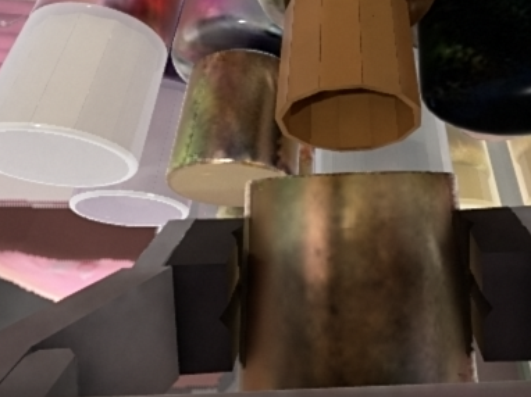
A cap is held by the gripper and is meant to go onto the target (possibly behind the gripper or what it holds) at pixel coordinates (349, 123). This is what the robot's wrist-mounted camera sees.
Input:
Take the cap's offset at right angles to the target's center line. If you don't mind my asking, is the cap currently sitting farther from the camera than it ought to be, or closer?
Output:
closer
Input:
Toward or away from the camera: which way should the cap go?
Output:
Away from the camera
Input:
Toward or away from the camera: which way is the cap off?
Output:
Toward the camera
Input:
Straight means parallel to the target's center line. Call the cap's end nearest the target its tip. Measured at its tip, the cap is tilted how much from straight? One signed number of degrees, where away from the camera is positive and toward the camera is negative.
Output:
-17°
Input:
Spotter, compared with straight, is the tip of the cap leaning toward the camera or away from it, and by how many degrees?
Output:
Toward the camera, 17°
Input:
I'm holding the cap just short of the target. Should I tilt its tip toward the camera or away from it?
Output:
Away from the camera.
